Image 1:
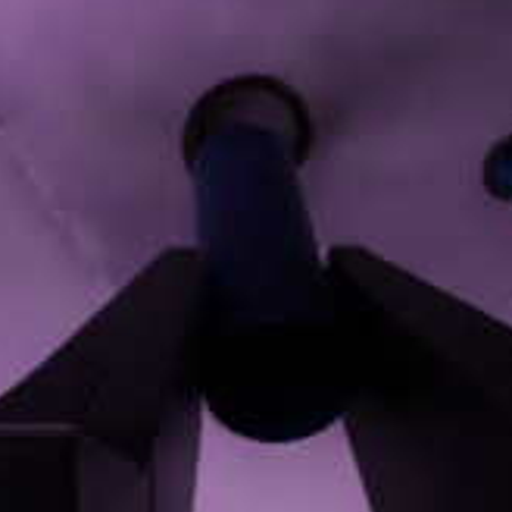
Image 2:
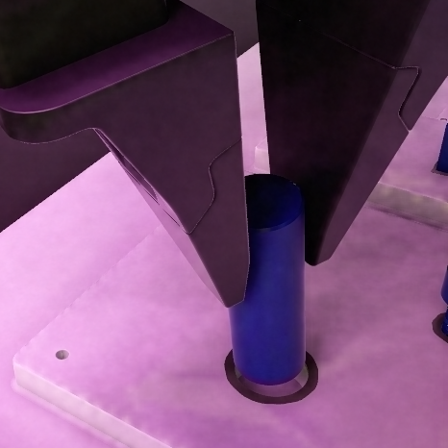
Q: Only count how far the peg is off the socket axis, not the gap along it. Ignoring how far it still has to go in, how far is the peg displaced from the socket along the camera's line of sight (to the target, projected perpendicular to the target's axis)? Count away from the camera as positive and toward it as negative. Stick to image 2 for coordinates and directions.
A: -3.2 mm
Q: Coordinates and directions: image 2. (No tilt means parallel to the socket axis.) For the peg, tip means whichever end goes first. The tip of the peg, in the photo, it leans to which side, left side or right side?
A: right
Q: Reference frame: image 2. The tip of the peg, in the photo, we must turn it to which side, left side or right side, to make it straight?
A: left
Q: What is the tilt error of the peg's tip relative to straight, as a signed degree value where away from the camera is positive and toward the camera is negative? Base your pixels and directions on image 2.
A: +10°
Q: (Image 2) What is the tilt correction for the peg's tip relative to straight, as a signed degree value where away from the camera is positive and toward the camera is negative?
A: -10°
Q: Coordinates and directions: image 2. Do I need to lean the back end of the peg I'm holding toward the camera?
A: No.
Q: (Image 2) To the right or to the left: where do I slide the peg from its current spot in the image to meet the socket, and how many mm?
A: To the right, 0.8 mm
